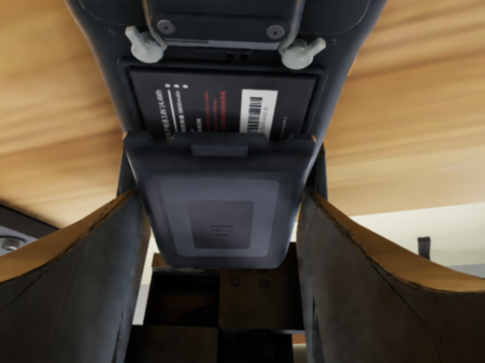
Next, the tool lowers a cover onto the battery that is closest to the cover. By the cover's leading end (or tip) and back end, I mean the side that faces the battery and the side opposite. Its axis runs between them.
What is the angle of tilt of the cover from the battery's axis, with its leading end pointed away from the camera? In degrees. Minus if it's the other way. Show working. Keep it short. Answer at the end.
Leading end at (222, 207)
10 mm back along its center line: (221, 229)
If it were straight, that would be at (221, 231)
The difference has a component of 1.4 px nearer to the camera
At about 0.82 px/mm, that's 1.4 / 0.82 = 1.7 mm
Its back end leans asin(1.7 / 10) = 10° that way, so its leading end points further from the camera
=> +10

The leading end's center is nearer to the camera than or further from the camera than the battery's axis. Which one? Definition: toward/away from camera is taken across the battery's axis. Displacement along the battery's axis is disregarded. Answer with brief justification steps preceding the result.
Leading end at (222, 207), battery at (223, 147)
Gap along the axis ≈ 10.3 mm
Pushed straight on, it lands at (223, 184)
Its miss has a component of 36.7 px further from the camera
Scale that way ≈ 1.22 px/mm
Offset = 36.7 / 1.22 = 30.1 mm
=> Further

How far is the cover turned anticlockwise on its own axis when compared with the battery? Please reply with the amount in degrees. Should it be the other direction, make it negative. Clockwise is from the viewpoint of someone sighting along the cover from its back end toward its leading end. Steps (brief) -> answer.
Across its leading end, its midline runs from (146, 206) to (297, 208)
Matched to the battery, that would run from (145, 205) to (297, 209)
So it's rolled about 1° anticlockwise
=> +1

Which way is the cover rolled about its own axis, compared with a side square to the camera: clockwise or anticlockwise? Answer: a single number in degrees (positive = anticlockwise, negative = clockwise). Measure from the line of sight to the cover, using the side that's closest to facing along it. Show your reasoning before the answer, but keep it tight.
Across its leading end, its midline runs from (146, 206) to (297, 208)
Square to the camera, that would run from (145, 205) to (297, 209)
So it's rolled about 2° anticlockwise
=> +2
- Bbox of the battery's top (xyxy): [128, 72, 319, 192]
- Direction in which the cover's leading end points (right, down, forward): [0.00, -0.82, 0.57]
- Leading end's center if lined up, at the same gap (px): (222, 174)
